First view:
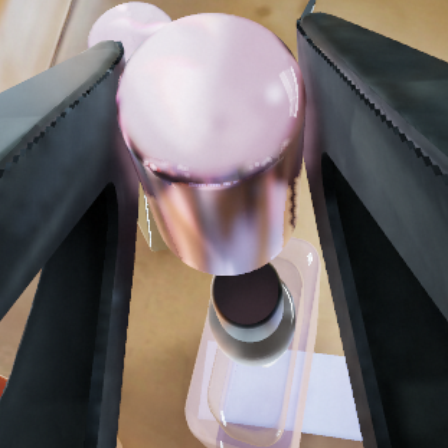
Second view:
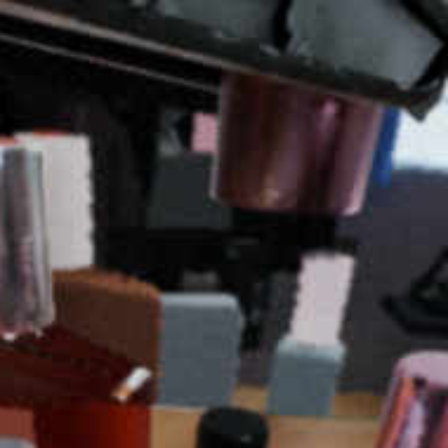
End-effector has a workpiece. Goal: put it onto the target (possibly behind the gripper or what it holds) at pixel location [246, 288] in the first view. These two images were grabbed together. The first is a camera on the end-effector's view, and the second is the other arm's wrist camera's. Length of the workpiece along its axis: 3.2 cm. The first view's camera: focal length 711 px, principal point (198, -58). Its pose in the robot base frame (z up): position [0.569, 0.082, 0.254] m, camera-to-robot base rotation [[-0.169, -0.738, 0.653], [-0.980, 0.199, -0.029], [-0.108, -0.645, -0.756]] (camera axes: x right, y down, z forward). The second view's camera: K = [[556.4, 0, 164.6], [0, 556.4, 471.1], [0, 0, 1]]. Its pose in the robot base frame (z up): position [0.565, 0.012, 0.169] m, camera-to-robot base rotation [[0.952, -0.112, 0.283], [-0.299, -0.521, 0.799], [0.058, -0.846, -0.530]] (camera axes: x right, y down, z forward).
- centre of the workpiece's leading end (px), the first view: (226, 199)
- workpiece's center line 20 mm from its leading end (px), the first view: (215, 132)
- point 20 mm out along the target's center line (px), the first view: (237, 248)
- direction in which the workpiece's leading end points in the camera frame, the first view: [0.08, 0.64, 0.76]
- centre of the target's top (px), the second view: (233, 420)
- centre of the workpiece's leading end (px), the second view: (284, 202)
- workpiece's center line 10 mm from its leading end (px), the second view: (299, 108)
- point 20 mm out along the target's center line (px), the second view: (251, 289)
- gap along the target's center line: 30.9 mm
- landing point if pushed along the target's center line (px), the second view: (250, 418)
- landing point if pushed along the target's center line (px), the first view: (241, 269)

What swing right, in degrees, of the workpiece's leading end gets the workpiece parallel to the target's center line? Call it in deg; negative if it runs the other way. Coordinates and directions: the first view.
1

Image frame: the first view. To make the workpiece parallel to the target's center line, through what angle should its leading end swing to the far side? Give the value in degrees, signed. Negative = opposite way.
-1

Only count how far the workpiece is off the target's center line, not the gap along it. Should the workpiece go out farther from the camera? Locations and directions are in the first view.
No
